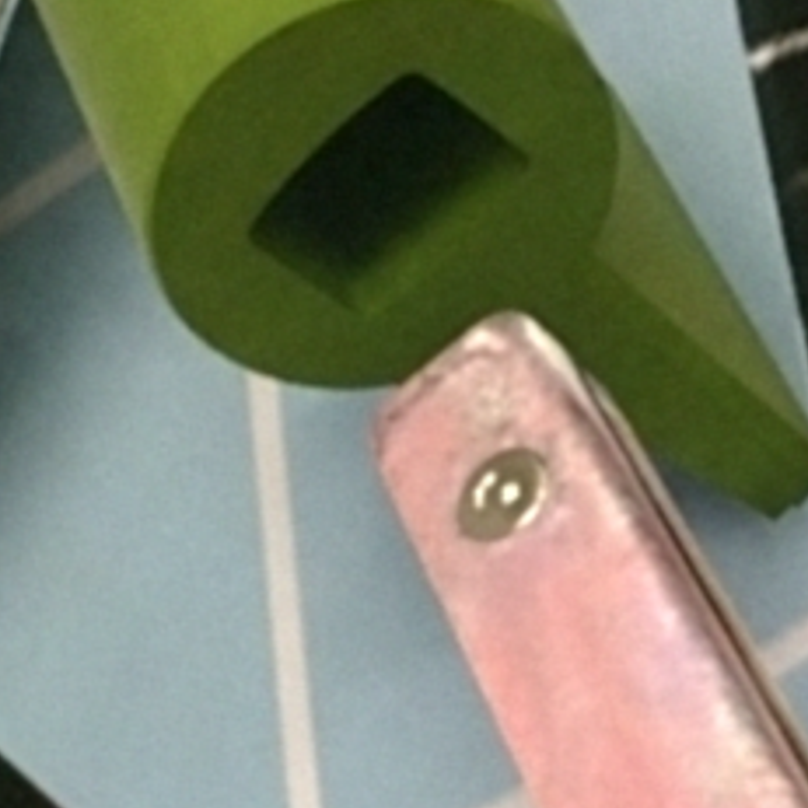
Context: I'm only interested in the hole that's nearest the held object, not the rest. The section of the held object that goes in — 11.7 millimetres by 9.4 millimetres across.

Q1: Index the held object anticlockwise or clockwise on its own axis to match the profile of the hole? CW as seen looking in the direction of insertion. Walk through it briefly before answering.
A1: Across its leading end, its midline runs from (401, 455) to (552, 332)
Matched to the hole, that would run from (408, 460) to (545, 326)
So it's rolled about 6° clockwise
Answer: anticlockwise
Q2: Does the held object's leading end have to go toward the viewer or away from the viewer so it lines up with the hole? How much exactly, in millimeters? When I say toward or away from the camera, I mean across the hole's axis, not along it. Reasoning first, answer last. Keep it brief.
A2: Leading end at (476, 393), hole at (389, 197)
Gap along the axis ≈ 18.2 mm
Pushed straight in, it lands at (377, 199)
Its miss has a component of 3.6 px toward the viewer
Scale that way ≈ 14.0 px/mm
Offset = 3.6 / 14.0 = 0.3 mm
Answer: 0.3 mm away
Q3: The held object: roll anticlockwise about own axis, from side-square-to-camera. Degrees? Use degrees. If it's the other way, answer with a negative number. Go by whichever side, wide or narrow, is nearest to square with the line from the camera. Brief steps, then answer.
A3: Across its leading end, its midline runs from (401, 455) to (552, 332)
Square to the camera, that would run from (387, 438) to (564, 349)
So it's rolled about 16° anticlockwise
Answer: 16
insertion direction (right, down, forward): [-0.40, -0.69, 0.61]
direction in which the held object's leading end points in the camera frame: [-0.40, -0.68, 0.61]
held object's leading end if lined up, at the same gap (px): (489, 391)
